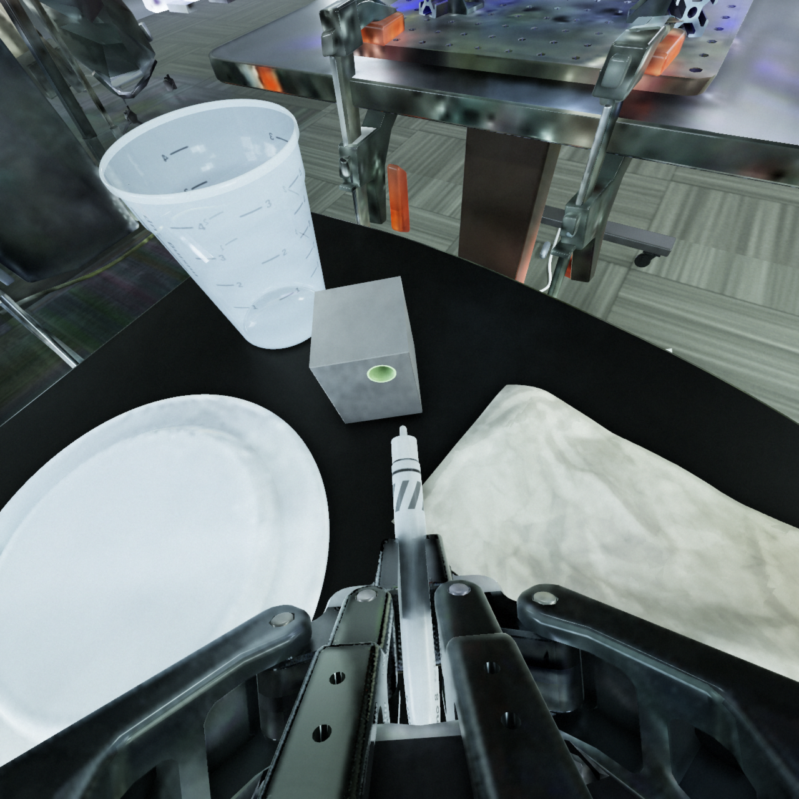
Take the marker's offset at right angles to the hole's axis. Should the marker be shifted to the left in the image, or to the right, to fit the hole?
It should be shifted to the left.
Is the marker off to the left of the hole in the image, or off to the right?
It's off to the right.
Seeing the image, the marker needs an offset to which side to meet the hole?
The left
